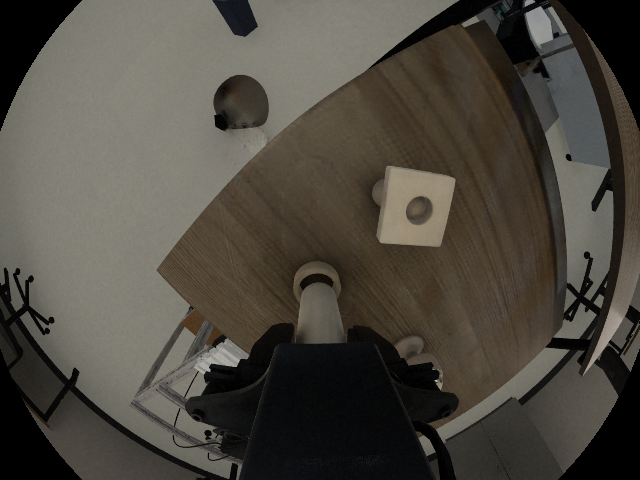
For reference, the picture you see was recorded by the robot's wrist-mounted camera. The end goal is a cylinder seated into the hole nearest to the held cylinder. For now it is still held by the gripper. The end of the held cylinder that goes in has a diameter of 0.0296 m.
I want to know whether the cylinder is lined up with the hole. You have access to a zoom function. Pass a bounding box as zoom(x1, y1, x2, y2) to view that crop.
zoom(230, 230, 380, 380)
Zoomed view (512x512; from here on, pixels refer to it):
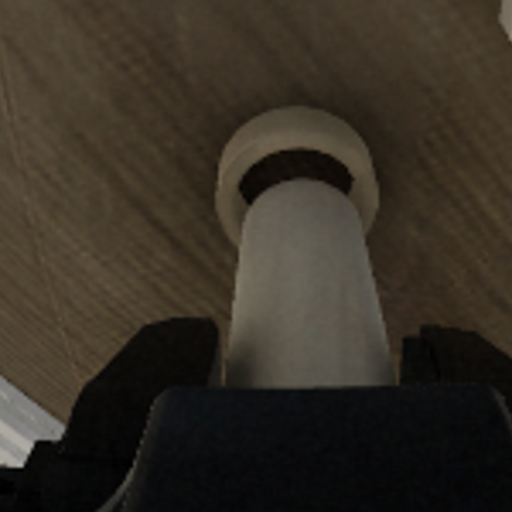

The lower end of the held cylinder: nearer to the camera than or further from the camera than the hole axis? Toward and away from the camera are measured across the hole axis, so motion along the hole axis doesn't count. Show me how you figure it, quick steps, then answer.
Leading end at (302, 234), hole at (297, 205)
Gap along the axis ≈ 8.1 mm
Pushed straight in, it lands at (300, 216)
Its miss has a component of 11.4 px further from the camera
Scale that way ≈ 3.31 px/mm
Offset = 11.4 / 3.31 = 3.4 mm
Final answer: further

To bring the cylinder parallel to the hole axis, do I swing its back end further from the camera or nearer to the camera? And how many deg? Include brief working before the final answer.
If it were straight, the cylinder would be seen about 34° from end-on
It's seen about 24° from end-on
Its back end leans 34 - 24 = 10° nearer to the camera, so its leading end points further from the camera
Final answer: further, 10 deg
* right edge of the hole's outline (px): (361, 200)
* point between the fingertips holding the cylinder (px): (310, 374)
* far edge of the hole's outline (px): (302, 257)
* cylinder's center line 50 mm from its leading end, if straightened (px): (313, 372)
